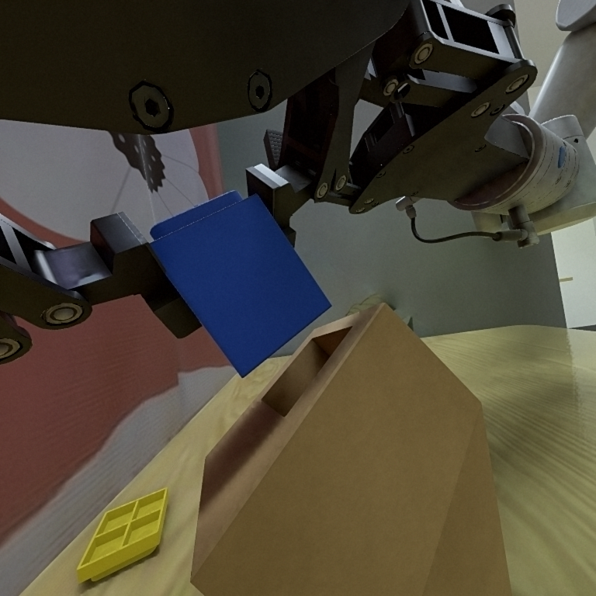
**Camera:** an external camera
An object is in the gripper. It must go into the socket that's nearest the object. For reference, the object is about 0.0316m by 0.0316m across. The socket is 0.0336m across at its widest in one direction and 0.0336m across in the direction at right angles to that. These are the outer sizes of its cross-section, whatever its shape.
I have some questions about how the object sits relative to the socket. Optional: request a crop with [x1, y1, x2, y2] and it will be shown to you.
[100, 110, 450, 460]
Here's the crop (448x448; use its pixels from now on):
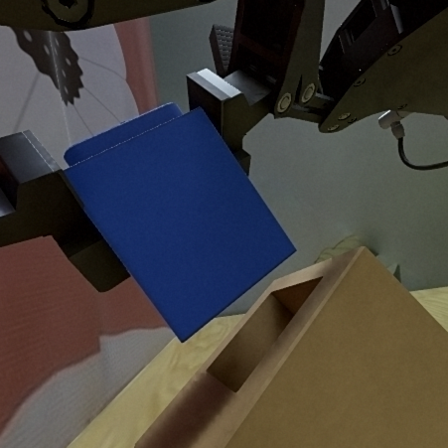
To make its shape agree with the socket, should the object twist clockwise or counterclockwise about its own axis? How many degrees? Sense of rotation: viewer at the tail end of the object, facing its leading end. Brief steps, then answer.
Across its leading end, its midline runs from (175, 330) to (270, 255)
Matched to the socket, that would run from (175, 331) to (268, 256)
So it's rolled about 6° clockwise
Answer: 6° counterclockwise
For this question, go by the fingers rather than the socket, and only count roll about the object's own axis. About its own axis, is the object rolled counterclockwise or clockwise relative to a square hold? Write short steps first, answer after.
Across its leading end, its midline runs from (175, 330) to (270, 255)
Square in the fingers, that would run from (175, 331) to (268, 256)
So it's rolled about 5° clockwise
Answer: clockwise
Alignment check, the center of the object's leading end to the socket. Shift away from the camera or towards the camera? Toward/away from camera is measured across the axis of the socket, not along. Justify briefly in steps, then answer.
Leading end at (226, 290), socket at (258, 327)
Gap along the axis ≈ 14.2 mm
Pushed straight in, it lands at (264, 328)
Its miss has a component of 4.3 px towards the camera
Scale that way ≈ 1.02 px/mm
Offset = 4.3 / 1.02 = 4.2 mm
Answer: away
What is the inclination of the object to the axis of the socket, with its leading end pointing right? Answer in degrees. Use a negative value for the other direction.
-9
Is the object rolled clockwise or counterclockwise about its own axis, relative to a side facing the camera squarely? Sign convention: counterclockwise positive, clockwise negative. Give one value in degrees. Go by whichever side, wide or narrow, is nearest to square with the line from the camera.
11
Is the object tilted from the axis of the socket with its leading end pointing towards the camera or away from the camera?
away
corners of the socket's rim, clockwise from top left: (271, 291), (324, 275), (236, 393), (205, 370)
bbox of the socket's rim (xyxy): [205, 275, 324, 393]
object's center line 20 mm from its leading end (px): (182, 226)
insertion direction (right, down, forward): [0.70, 0.71, 0.03]
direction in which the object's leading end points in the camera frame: [0.56, 0.82, 0.09]
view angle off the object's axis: 80°
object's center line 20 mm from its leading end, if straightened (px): (172, 235)
